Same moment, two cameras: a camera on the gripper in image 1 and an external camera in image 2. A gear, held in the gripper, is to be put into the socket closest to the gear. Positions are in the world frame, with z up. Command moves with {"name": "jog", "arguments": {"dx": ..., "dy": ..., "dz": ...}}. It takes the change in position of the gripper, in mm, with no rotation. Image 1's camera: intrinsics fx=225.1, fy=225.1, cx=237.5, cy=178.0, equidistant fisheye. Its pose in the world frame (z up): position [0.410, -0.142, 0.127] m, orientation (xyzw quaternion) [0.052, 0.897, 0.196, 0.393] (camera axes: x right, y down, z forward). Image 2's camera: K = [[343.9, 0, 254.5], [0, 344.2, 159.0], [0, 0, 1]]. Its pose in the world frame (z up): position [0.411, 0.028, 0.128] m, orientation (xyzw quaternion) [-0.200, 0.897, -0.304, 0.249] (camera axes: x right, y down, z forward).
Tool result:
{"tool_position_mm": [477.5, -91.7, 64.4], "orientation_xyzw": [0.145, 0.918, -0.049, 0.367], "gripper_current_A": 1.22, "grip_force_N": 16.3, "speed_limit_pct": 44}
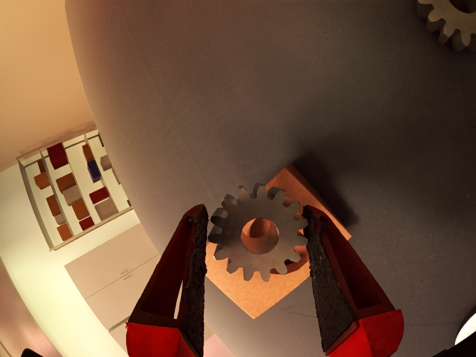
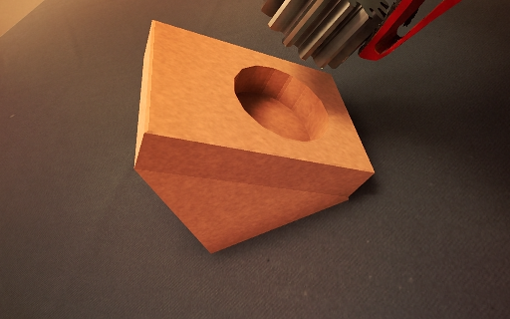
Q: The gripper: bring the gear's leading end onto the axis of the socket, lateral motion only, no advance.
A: {"name": "jog", "arguments": {"dx": -11.7, "dy": 17.6, "dz": -0.9}}
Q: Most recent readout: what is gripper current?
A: 1.22 A
